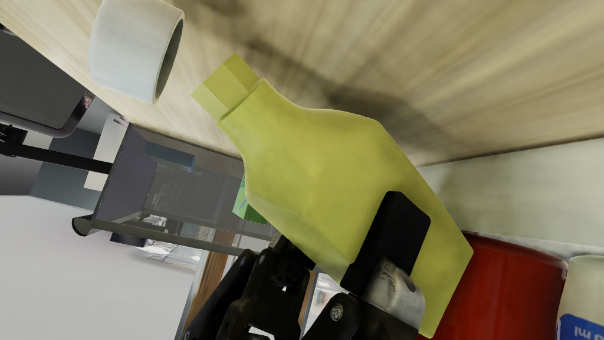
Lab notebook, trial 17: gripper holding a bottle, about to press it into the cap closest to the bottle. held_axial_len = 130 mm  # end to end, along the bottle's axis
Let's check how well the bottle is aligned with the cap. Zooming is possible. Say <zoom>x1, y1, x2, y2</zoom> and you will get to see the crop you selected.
<zoom>30, 0, 340, 310</zoom>
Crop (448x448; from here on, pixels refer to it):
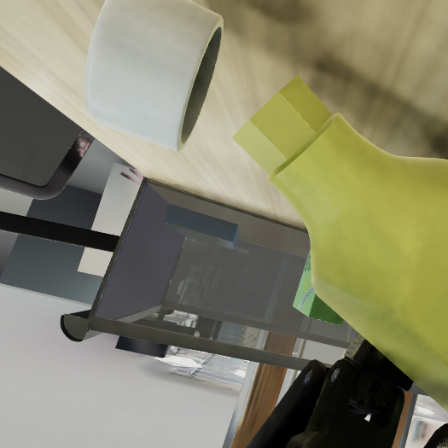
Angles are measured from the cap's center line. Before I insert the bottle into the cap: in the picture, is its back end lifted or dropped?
Dropped
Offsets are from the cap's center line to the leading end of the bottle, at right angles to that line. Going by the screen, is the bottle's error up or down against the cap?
The error is up on the screen.
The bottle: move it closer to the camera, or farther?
Closer
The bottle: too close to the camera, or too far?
Too far
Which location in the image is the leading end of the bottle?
(264, 105)
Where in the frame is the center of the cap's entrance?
(200, 86)
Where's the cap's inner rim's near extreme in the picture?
(191, 83)
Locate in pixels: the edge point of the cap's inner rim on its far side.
(208, 89)
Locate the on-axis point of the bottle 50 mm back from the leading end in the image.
(401, 249)
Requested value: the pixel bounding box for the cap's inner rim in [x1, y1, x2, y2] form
[180, 26, 220, 143]
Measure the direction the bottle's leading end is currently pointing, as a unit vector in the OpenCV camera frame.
[-0.64, -0.67, -0.38]
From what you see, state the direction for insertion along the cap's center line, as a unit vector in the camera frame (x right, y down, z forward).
[-0.88, -0.30, -0.37]
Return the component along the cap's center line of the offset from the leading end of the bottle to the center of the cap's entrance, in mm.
11.9 mm
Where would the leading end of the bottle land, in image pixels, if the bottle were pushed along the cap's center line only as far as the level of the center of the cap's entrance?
(210, 82)
